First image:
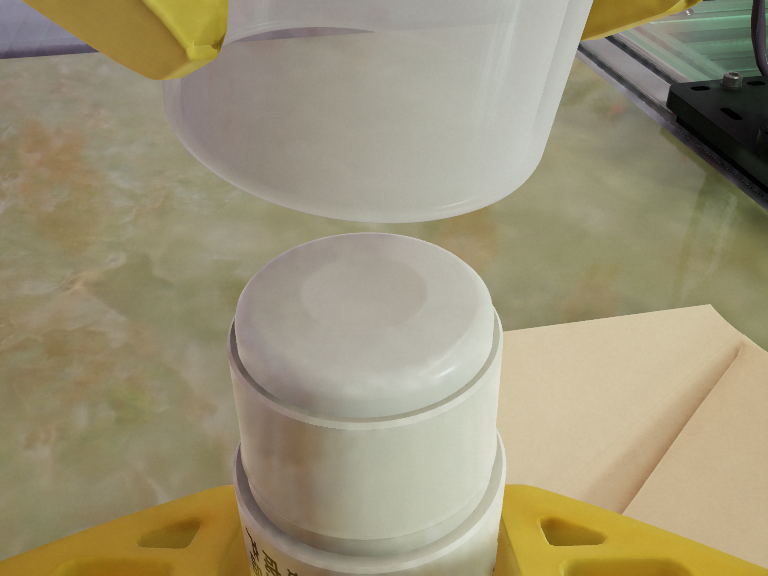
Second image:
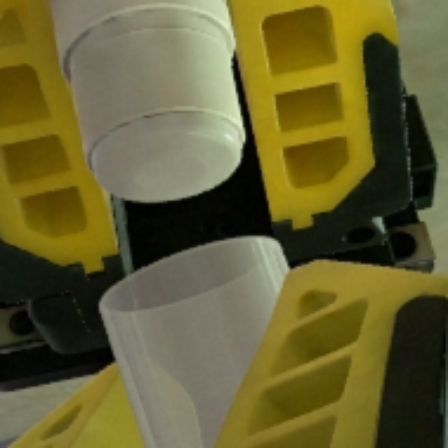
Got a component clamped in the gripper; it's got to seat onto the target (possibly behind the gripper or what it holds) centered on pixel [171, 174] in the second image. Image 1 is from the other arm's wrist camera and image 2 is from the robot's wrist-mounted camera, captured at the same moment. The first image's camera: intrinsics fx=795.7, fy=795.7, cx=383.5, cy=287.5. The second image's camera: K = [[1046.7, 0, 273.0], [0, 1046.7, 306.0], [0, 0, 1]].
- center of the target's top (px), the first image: [365, 289]
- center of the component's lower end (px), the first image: [358, 108]
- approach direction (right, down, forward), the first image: [0.00, 0.81, 0.58]
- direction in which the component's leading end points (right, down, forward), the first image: [-0.13, 0.73, 0.68]
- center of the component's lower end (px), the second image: [189, 275]
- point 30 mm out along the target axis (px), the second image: [213, 379]
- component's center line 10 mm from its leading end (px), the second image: [214, 345]
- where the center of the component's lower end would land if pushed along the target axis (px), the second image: [169, 175]
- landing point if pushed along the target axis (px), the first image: [361, 290]

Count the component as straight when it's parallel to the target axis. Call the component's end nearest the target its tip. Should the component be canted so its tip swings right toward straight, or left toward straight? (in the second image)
Right

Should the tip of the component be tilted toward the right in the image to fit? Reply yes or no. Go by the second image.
yes

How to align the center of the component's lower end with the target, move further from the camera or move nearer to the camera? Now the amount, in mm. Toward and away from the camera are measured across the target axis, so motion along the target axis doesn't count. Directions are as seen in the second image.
0.2 mm nearer

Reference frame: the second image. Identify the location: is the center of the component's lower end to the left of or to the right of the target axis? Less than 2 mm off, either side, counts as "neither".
neither

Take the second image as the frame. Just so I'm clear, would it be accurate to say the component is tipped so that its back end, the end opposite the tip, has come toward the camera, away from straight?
No

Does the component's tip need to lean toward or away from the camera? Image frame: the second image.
It needs to lean away from the camera.
